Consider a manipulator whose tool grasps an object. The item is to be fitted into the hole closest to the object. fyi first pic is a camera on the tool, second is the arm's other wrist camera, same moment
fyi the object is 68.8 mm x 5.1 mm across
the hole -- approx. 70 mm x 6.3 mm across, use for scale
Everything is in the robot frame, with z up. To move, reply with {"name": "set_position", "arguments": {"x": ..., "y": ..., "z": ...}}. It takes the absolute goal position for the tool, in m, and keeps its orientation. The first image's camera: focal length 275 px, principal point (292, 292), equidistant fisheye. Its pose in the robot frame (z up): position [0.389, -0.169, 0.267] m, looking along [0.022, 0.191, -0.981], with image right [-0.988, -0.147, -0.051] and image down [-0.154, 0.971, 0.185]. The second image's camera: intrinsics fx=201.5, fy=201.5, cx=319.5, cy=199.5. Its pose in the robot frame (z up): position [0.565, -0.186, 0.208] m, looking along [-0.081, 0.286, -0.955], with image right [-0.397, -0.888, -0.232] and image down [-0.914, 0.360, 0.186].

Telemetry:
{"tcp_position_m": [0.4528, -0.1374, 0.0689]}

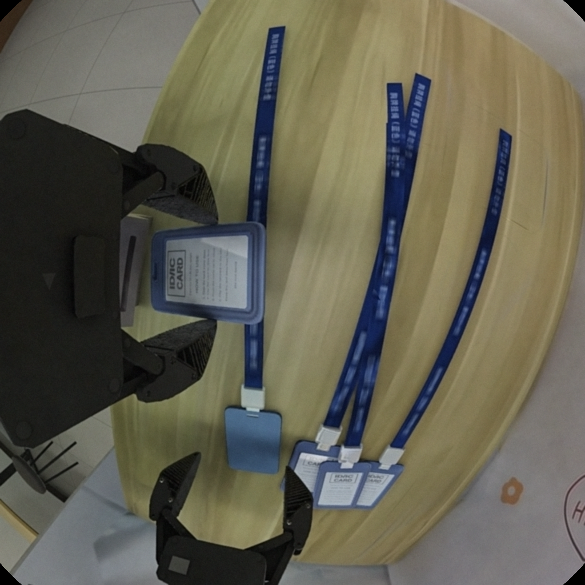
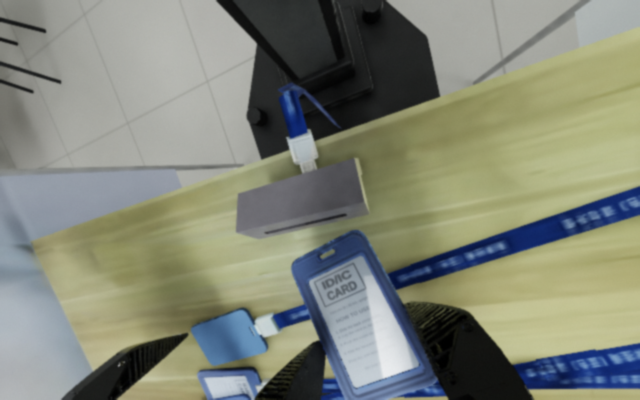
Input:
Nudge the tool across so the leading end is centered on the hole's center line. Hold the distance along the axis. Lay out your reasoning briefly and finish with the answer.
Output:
Now at [0.4528, -0.1374, 0.0689]
Move by [0.0100, 0.0070, 0.0145]
x: 0.4528 + 0.0100 = 0.4628
y: -0.1374 + 0.0070 = -0.1304
z: 0.0689 + 0.0145 = 0.0834
Answer: {"name": "set_position", "arguments": {"x": 0.4628, "y": -0.1304, "z": 0.0834}}

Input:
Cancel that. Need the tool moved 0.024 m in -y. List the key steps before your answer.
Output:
Now at [0.4528, -0.1374, 0.0689]
Move by [0.0000, -0.0240, 0.0000]
x: 0.4528 + 0.0000 = 0.4528
y: -0.1374 - 0.0240 = -0.1614
z: 0.0689 + 0.0000 = 0.0689
Answer: {"name": "set_position", "arguments": {"x": 0.4528, "y": -0.1614, "z": 0.0689}}
